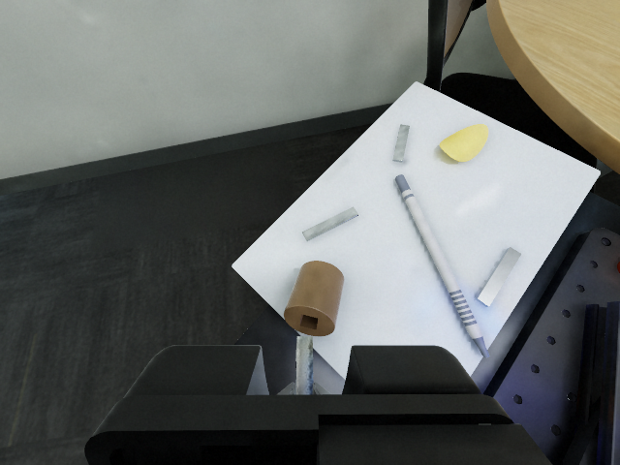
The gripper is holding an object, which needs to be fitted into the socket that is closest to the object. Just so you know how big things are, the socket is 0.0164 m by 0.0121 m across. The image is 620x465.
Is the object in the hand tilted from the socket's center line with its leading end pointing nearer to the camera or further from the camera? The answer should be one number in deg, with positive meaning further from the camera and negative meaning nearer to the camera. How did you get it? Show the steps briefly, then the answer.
Leading end at [304, 340]
20 mm back along its center line: [304, 374]
If it were straight, that would be at [295, 372]
The difference has a component of 0.4 px further from the camera
At about 0.63 px/mm, that's 0.4 / 0.63 = 0.6 mm
Its rear end leans asin(0.6 / 20) = 2° that way, so its leading end points nearer to the camera
Answer: -2
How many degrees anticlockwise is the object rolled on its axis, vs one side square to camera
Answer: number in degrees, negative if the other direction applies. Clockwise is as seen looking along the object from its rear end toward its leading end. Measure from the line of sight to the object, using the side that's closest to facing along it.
-2
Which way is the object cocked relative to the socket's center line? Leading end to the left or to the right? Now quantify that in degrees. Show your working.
Leading end at [304, 340]
20 mm back along its center line: [304, 374]
If it were straight, that would be at [295, 372]
The difference has a component of 9.0 px to the right
At about 1.7 px/mm, that's 9.0 / 1.7 = 5.3 mm
Its rear end leans asin(5.3 / 20) = 15° that way, so its leading end points to the left
Answer: 15° left
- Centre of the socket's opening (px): [308, 322]
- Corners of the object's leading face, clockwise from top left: [296, 335], [312, 336], [311, 344], [296, 344]
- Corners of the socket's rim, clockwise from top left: [300, 313], [318, 318], [316, 330], [300, 325]
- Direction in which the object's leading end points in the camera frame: [-0.01, -0.70, 0.71]
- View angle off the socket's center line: 61°
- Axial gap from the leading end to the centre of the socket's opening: 14.5 mm
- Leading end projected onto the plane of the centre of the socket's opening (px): [309, 320]
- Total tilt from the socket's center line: 15°
